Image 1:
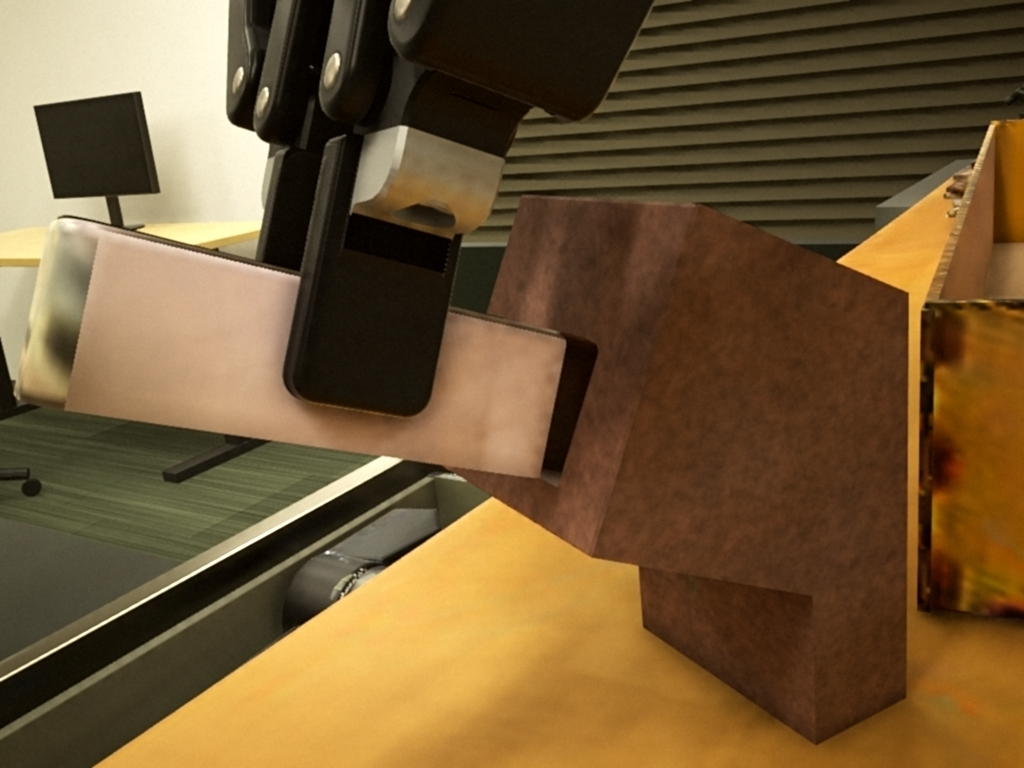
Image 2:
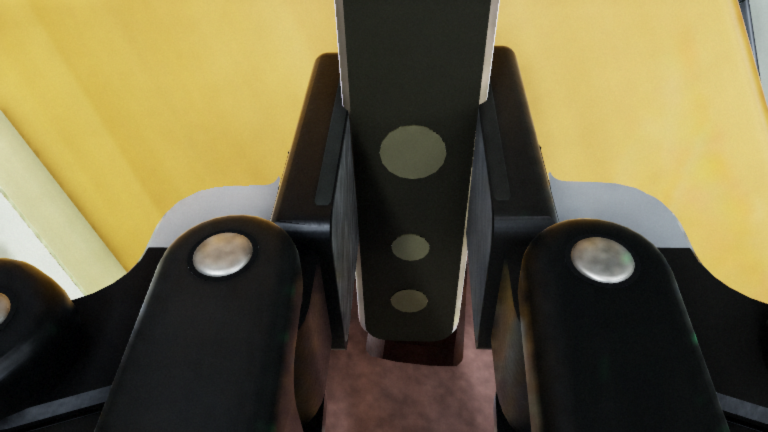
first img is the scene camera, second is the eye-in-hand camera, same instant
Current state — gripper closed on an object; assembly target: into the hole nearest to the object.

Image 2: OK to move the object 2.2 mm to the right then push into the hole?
No. Swing the object's rear end 3.2° toward the viewer, pivoting on its leading end. Twist it 5.2° clockwise, as seen from its rear end. Then make that move, and guide it straight in.
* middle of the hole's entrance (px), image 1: [552, 404]
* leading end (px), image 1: [537, 402]
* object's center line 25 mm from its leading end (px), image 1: [409, 377]
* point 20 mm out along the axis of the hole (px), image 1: [455, 378]
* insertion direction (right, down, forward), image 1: [0.83, 0.22, 0.51]
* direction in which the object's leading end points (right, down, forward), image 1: [0.84, 0.17, 0.51]
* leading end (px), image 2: [409, 290]
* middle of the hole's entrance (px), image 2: [419, 305]
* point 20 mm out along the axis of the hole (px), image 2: [423, 240]
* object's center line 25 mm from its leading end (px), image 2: [411, 194]
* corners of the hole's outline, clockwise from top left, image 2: [382, 251], [467, 259], [462, 369], [363, 357]
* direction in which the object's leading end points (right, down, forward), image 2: [0.02, 0.72, 0.69]
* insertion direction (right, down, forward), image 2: [0.01, 0.68, 0.73]
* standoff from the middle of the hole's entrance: 4.4 mm
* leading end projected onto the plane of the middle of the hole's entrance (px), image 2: [408, 303]
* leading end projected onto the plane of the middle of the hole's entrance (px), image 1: [558, 407]

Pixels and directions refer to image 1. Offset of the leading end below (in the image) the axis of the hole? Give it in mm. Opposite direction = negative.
0.3
